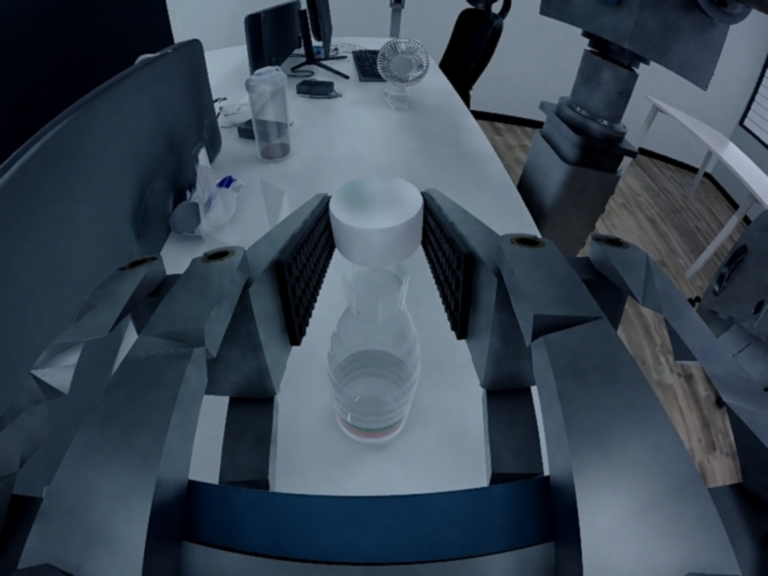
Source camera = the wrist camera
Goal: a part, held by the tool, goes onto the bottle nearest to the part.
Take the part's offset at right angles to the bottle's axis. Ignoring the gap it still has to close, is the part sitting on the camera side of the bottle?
No

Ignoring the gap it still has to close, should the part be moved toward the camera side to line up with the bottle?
Yes

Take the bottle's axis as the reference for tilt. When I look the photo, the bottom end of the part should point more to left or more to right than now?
left

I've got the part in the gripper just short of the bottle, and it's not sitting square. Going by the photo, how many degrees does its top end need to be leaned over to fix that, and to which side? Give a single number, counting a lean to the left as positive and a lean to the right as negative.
-5°

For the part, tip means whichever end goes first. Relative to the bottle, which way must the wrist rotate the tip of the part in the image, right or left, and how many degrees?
Left, 5 degrees
